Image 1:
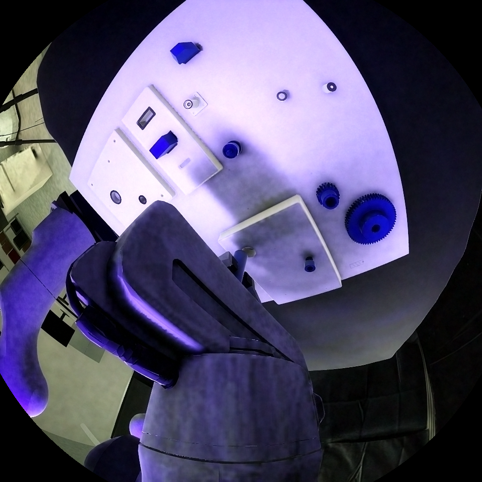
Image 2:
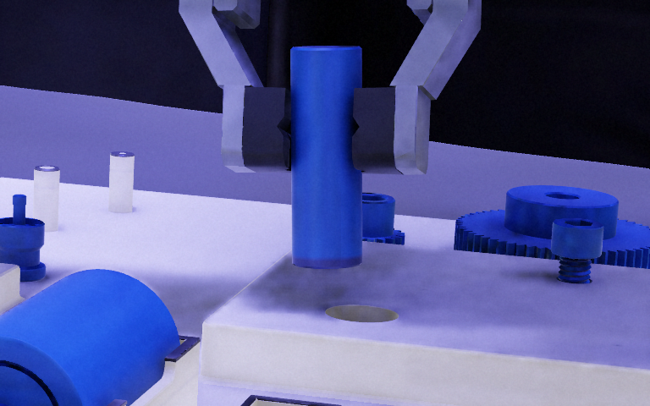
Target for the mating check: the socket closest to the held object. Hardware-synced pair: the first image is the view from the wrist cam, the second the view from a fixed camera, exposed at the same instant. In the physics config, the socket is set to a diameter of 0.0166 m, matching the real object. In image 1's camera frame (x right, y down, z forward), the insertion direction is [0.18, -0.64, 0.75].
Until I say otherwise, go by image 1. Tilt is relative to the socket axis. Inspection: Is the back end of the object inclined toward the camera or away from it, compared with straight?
The back end is inclined 6° toward the camera.
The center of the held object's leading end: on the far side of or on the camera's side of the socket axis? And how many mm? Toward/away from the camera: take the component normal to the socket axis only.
camera's side, 3.7 mm
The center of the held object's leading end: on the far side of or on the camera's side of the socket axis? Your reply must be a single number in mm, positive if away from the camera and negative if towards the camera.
-3.7
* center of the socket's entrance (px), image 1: (248,252)
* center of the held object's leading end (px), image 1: (240,255)
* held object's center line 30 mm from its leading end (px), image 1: (235,273)
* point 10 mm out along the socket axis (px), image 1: (247,258)
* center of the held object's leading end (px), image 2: (327,264)
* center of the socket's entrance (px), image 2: (362,313)
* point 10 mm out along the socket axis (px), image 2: (364,270)
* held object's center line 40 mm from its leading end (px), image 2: (325,90)
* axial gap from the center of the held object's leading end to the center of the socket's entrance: 11.3 mm
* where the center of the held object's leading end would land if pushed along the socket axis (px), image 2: (324,312)
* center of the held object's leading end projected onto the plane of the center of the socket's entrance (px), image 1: (242,248)
